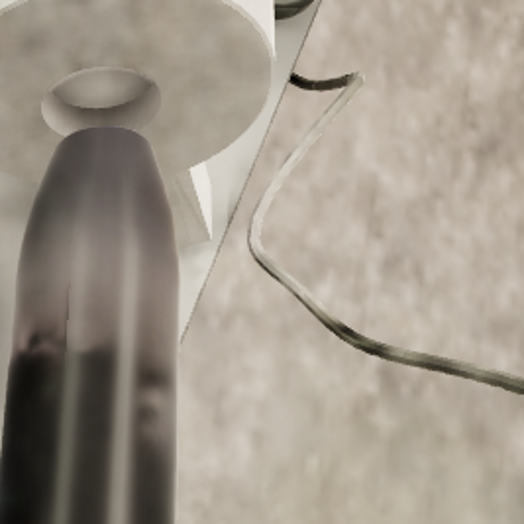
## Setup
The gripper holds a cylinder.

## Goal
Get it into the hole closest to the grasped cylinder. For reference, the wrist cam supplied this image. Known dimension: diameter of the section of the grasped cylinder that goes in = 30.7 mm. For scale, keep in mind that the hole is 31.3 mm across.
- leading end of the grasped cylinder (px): [102, 152]
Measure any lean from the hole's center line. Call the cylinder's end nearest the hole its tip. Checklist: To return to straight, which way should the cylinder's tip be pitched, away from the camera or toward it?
The tip should be pitched 2° toward the camera.
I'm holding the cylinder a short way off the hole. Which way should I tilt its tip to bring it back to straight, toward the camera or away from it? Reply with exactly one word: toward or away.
toward
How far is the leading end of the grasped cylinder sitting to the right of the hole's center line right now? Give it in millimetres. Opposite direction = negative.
0.8
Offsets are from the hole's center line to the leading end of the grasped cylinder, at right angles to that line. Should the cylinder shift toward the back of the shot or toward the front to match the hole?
Toward the back
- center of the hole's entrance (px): [100, 106]
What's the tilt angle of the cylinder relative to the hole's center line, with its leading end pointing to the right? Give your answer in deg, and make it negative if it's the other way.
1
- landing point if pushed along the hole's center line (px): [103, 94]
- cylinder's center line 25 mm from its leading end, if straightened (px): [99, 241]
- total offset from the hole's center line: 5.0 mm
